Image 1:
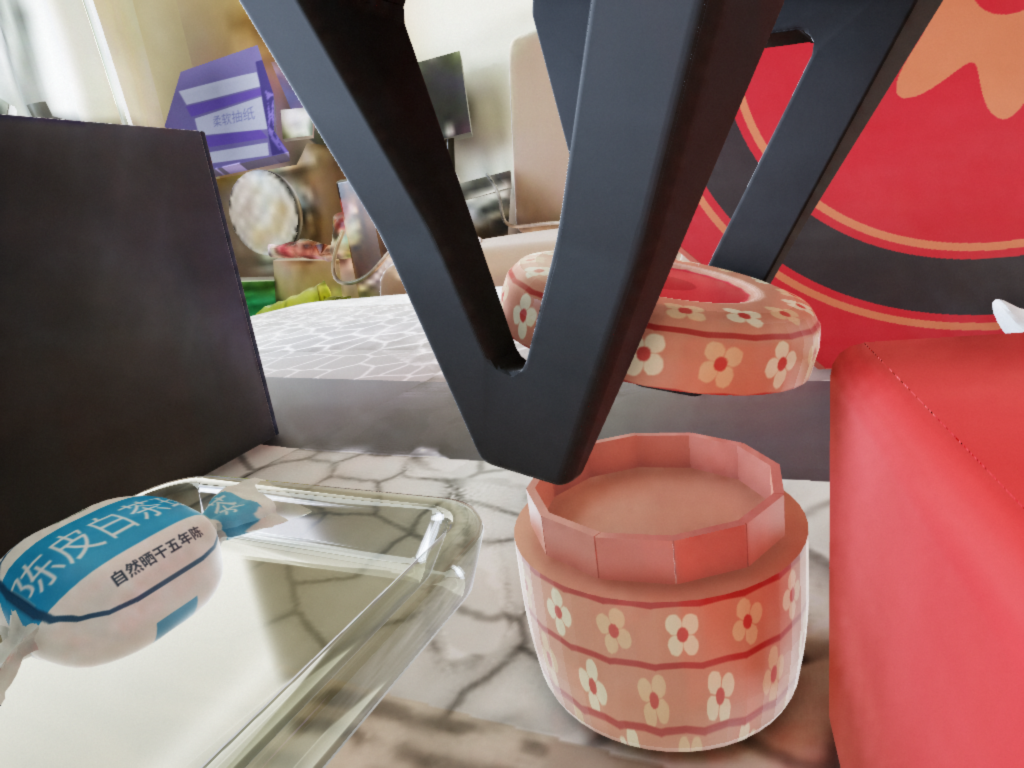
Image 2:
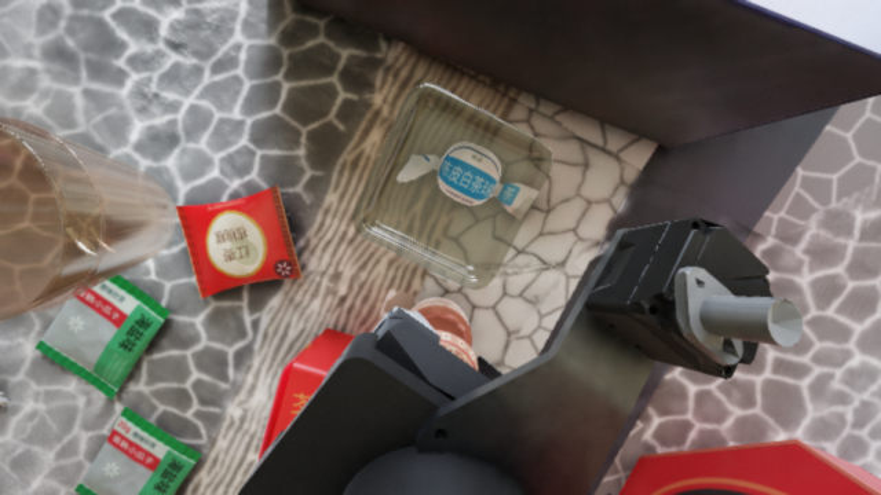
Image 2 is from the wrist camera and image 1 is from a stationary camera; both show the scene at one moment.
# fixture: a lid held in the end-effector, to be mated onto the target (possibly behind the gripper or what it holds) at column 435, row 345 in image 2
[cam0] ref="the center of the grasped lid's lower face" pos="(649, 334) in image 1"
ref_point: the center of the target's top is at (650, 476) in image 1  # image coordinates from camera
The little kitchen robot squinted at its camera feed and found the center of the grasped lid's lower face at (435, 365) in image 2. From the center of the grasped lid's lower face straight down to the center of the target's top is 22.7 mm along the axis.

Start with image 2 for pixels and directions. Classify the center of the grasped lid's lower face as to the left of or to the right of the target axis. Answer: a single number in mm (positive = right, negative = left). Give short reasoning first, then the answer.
Leading end at (435, 365), target at (435, 345)
Gap along the axis ≈ 22.7 mm
Pushed straight on, it lands at (436, 347)
Its miss has a component of 0.8 px right
Scale that way ≈ 1.64 px/mm
Offset = 0.8 / 1.64 = 0.5 mm
Answer: 0.5
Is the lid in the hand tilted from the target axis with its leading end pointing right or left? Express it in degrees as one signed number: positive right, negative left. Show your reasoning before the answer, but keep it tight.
Leading end at (435, 365)
10 mm back along its center line: (433, 378)
If it were straight, that would be at (435, 374)
The difference has a component of 1.9 px left
At about 1.95 px/mm, that's 1.9 / 1.95 = 1.0 mm
Its back end leans asin(1.0 / 10) = 6° that way, so its leading end points right
Answer: 6
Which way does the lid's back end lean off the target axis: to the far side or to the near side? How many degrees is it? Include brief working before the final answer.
If it were straight, the lid would be seen about 26° from end-on
It's seen about 41° from end-on
Its back end leans 41 - 26 = 15° to the far side, so its leading end points to the near side
Answer: 15° to the far side
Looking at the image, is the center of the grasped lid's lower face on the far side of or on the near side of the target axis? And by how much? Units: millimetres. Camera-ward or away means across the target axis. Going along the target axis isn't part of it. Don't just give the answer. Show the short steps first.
Image 2: leading end at (435, 365), target at (435, 345)
Image 1: leading end at (649, 334), target at (650, 476)
Let g be the gap along the axis, d the offset away from image 2's camera, and s the offset to the right in image 2
s ≈ 0.5 mm
In image 2 it looks 10.3 mm out along the axis: 0.39 g + 0.92 d = 10.3
In image 1 it looks 20.9 mm out along the axis: 0.91 g + 0.06 d + 0.42 s = 20.9
Solving: g = 22.6 mm, d = 1.6 mm
Answer: 1.6 mm to the far side
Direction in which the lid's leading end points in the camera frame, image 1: [-0.12, 0.92, 0.37]
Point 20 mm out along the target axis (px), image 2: (435, 360)
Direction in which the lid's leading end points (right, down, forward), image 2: [0.11, -0.36, 0.93]
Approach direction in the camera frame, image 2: [0.01, -0.12, 0.99]
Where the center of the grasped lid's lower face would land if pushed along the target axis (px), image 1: (659, 473)
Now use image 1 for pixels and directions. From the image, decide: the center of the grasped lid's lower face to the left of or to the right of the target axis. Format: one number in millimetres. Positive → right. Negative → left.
1.5
